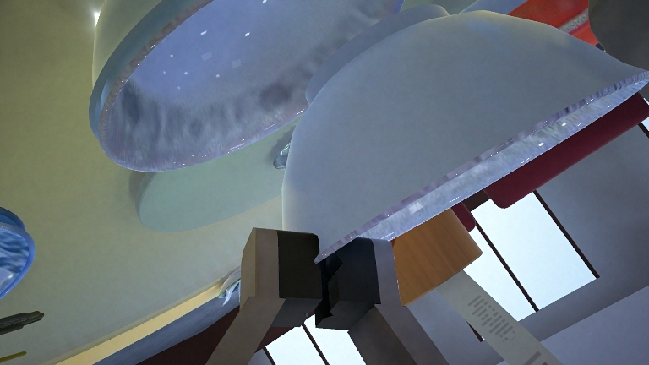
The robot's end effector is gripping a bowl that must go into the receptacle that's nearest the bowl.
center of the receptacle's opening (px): [266, 75]
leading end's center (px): [375, 59]
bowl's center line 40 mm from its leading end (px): [443, 170]
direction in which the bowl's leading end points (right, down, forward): [-0.48, -0.86, 0.18]
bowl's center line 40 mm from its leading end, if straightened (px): [451, 165]
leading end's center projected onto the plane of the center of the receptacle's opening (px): [338, 6]
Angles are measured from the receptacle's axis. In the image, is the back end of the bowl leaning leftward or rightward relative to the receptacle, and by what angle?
Leftward, 4°
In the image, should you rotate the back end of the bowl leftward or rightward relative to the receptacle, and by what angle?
Rightward, 4°
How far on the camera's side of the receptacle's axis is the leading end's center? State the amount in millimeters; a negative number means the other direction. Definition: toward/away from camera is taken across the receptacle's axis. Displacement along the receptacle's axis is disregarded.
+11
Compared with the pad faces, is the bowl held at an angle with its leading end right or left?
left
